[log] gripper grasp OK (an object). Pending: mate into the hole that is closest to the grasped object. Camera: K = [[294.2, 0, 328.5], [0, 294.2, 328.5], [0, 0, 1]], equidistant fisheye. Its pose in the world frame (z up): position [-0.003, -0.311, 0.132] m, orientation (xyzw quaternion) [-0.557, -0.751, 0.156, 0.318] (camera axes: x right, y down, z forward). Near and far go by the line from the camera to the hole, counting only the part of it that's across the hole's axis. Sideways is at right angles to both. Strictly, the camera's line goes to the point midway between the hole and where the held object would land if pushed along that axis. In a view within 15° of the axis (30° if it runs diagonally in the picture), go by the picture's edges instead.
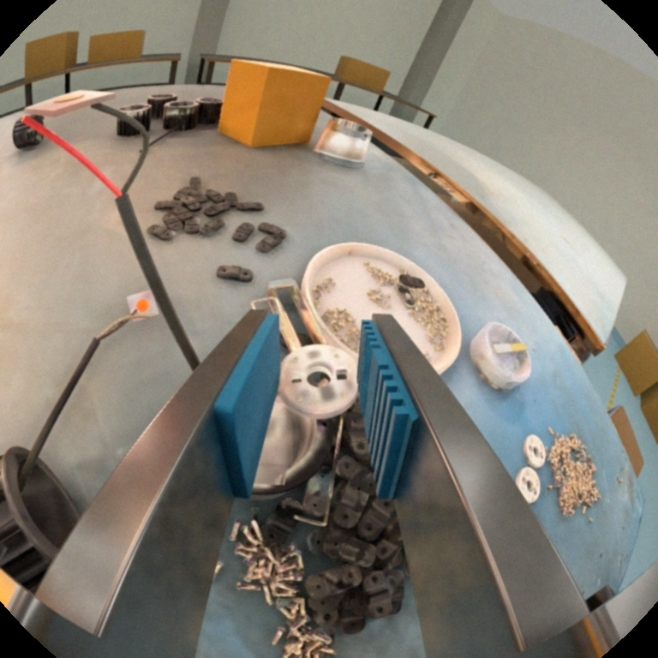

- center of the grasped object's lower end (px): (318, 381)
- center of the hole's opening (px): (261, 419)
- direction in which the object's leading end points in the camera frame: [-0.04, 0.68, 0.74]
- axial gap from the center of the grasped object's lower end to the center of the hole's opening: 16.7 mm
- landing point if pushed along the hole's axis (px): (305, 402)
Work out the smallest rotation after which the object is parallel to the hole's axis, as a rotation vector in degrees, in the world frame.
[-16, 1, 0]
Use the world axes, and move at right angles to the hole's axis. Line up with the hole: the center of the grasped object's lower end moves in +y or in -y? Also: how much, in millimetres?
-y, 12.9 mm
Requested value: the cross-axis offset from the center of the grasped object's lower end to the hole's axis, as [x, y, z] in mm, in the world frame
[11.4, -12.9, 0.0]
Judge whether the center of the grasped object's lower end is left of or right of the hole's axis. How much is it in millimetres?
right, 10.9 mm
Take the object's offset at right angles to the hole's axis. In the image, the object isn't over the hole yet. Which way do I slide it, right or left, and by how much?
Left, 10.9 mm
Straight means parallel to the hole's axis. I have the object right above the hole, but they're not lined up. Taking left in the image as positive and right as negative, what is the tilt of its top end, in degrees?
16°
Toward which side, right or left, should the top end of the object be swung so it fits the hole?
right
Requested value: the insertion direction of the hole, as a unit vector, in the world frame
[0.00, 0.00, -1.00]
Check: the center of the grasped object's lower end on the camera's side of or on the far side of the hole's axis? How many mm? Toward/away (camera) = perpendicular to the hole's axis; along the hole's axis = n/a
far side, 13.4 mm
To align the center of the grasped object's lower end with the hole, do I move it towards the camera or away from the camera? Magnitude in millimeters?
towards, 13.4 mm
